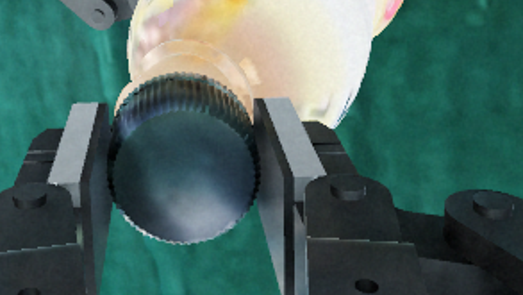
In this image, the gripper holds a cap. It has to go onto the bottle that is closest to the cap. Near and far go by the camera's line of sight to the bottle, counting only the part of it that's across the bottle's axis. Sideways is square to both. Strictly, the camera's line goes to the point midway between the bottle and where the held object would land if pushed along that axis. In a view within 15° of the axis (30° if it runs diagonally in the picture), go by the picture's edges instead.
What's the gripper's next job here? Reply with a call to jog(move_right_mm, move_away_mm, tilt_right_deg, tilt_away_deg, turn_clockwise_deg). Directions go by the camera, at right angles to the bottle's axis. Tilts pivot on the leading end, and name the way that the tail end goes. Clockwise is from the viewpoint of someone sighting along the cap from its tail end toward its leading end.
jog(-4.5, 6.6, -17, 17, 0)
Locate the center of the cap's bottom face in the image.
(181, 140)
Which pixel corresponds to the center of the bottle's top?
(164, 127)
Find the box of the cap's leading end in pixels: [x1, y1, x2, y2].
[109, 71, 253, 206]
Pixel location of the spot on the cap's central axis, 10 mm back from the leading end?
(182, 161)
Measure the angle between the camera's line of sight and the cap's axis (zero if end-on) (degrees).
24
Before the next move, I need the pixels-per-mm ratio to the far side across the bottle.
3.8
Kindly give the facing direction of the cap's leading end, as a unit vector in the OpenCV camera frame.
[0.02, -0.20, 0.98]
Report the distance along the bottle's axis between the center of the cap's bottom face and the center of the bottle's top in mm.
9 mm
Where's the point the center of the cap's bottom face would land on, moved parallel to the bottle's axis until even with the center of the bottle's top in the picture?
(196, 124)
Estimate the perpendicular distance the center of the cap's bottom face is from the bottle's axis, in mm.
8
